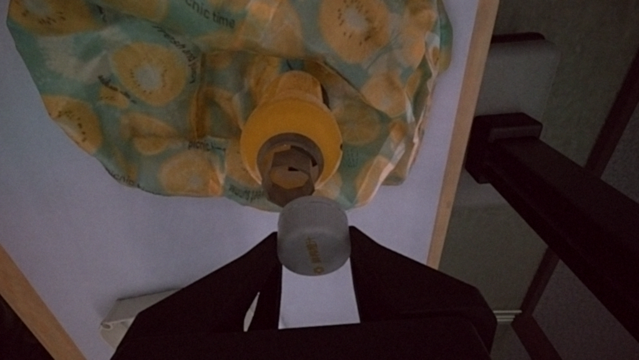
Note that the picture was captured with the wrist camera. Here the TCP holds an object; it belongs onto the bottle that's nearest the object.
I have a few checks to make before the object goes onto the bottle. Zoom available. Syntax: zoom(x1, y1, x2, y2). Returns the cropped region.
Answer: zoom(240, 120, 420, 300)
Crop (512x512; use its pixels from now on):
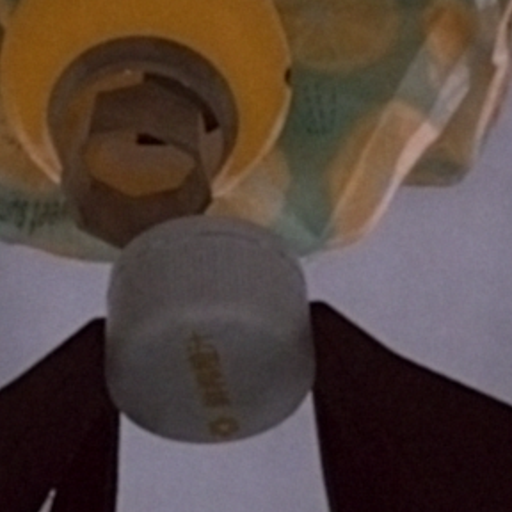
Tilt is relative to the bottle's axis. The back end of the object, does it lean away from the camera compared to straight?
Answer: Yes
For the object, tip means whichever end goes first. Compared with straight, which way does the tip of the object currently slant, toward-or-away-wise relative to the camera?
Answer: Toward the camera
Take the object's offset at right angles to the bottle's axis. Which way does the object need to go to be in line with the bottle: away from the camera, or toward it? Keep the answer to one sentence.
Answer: It needs to go toward the camera.
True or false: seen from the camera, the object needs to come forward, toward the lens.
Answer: True
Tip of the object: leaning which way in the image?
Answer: Left
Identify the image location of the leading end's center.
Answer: (206, 287)
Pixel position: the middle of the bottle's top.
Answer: (136, 191)
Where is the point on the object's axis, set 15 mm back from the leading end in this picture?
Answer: (210, 362)
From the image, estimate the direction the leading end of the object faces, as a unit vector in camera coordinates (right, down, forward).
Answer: [-0.06, -0.62, 0.78]
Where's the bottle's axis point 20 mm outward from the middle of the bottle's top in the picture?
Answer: (130, 264)
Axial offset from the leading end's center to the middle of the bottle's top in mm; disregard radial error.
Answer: 16.0 mm
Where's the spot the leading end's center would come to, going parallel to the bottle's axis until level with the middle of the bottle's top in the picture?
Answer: (205, 229)
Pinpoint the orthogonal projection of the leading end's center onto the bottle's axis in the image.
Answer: (131, 247)
